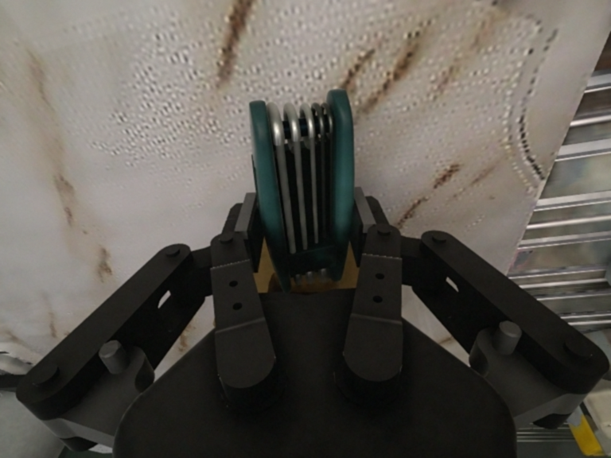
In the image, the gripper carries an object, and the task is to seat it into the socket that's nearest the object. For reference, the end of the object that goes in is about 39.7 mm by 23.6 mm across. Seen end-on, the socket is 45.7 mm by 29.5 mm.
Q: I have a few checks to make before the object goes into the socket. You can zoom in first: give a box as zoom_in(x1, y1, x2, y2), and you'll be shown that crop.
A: zoom_in(170, 30, 510, 370)
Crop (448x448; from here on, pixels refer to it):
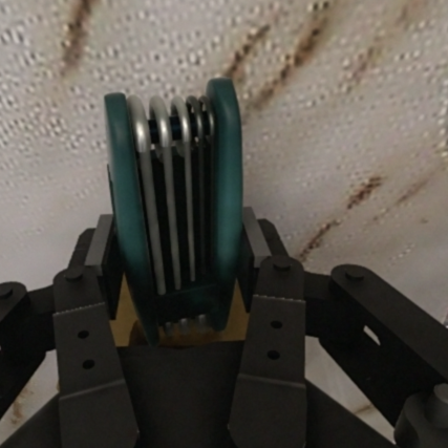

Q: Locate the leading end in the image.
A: [183, 328]

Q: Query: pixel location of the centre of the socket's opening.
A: [175, 344]

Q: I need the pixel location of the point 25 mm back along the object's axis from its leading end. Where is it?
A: [181, 294]

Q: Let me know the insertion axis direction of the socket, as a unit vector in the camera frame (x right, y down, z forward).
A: [0.05, 0.69, 0.72]

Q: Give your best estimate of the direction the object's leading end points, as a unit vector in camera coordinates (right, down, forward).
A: [0.04, 0.69, 0.73]

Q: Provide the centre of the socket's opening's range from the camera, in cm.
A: 20.0 cm

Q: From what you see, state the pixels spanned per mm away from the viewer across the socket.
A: 1.8

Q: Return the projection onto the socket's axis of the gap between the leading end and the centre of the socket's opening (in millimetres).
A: 12

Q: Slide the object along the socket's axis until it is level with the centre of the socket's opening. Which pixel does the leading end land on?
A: [184, 342]

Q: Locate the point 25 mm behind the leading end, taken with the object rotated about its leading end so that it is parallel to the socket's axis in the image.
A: [180, 293]

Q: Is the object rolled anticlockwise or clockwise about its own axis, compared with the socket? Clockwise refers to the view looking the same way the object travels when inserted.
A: anticlockwise

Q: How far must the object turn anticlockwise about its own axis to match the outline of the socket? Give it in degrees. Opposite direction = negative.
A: -15.5

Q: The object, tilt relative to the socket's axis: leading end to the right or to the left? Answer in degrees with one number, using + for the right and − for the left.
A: -0.6

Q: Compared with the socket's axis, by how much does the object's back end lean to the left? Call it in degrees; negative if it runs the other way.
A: -0.6

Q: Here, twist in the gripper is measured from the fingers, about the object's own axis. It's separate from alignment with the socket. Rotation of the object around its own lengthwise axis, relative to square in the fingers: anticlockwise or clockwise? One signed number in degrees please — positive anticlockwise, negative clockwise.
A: 11.6
